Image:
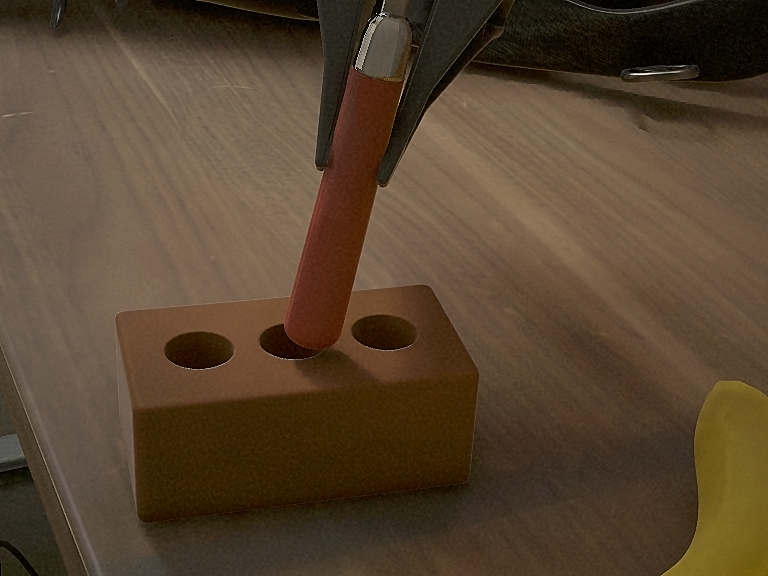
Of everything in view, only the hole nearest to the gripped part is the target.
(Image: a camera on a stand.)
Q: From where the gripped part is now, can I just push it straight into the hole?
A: No. Tilt the gripped part's top 10° left, pivoting on its bottom. Move the gripped part 4.4 mm left and 5.6 mm to the far side. Then push it straight in.
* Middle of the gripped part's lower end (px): [308, 342]
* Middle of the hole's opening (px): [293, 340]
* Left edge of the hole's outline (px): [259, 339]
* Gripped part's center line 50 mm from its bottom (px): [347, 192]
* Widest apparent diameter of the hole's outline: 67 px
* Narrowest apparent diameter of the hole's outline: 36 px
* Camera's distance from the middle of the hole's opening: 43.4 cm
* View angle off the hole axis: 58°
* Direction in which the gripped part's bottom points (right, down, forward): [-0.24, 0.83, 0.50]
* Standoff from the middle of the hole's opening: 3.4 mm
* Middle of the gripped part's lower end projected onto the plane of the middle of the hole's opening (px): [308, 351]
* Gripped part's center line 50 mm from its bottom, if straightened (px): [315, 187]
